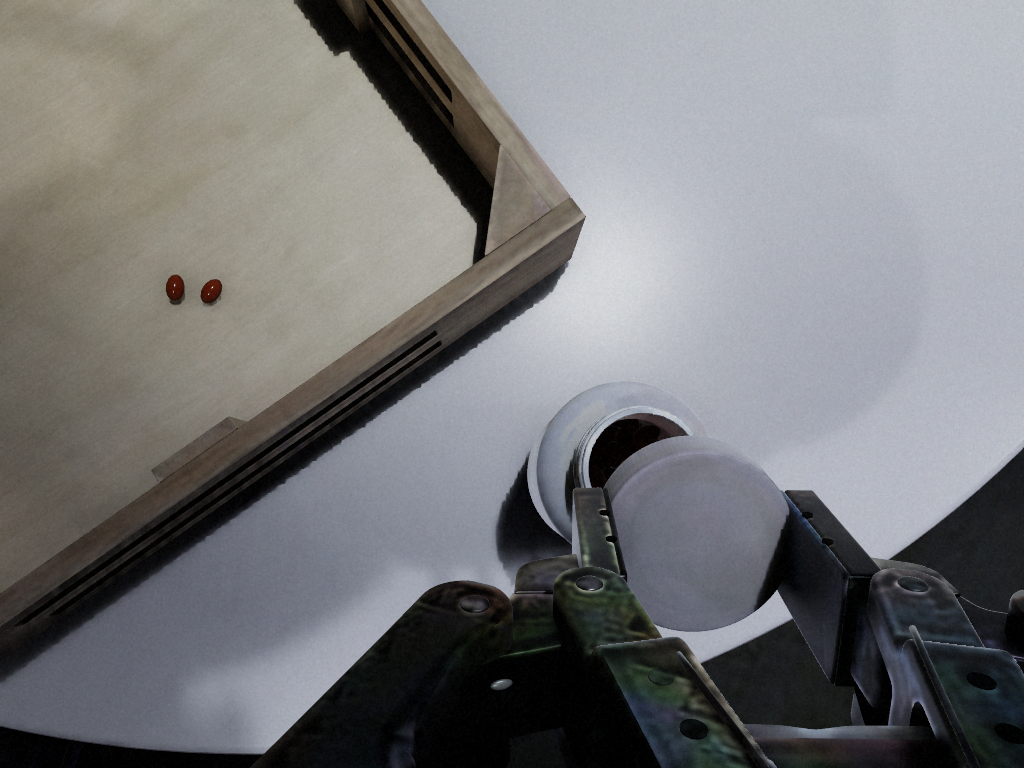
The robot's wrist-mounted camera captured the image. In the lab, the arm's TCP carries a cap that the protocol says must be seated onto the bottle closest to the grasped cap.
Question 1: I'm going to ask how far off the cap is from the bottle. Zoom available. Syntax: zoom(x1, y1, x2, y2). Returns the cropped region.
zoom(510, 390, 870, 750)
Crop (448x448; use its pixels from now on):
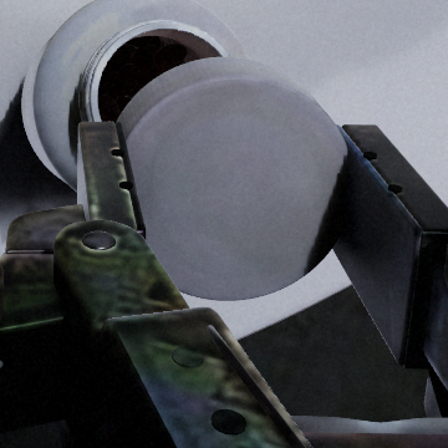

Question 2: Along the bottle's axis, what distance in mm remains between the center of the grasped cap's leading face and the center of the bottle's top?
Unclear from nearly end-on: probably 30 to 53 mm. A look from the side would settle it.

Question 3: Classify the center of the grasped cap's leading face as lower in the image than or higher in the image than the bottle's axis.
lower

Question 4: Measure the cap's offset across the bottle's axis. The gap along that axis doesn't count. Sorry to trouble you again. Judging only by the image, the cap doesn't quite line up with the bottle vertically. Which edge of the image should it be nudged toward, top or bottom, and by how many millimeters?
Top, 12.5 mm

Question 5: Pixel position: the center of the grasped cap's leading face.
(219, 166)

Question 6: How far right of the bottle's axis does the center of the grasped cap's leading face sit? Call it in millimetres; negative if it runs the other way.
0.0

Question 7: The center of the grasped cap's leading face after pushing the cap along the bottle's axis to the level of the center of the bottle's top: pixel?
(169, 156)

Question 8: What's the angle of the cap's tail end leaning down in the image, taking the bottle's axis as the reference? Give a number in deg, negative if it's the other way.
20

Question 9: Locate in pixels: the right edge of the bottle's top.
(246, 99)

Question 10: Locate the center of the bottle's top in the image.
(167, 99)

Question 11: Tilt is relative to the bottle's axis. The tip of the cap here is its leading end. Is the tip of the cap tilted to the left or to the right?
The tip is tilted to the right.

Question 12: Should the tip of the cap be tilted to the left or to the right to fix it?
The tip should be tilted to the left.

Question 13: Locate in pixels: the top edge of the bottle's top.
(166, 20)

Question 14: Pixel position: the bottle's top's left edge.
(89, 99)

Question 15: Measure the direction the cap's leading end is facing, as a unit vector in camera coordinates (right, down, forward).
[0.01, -0.21, 0.98]
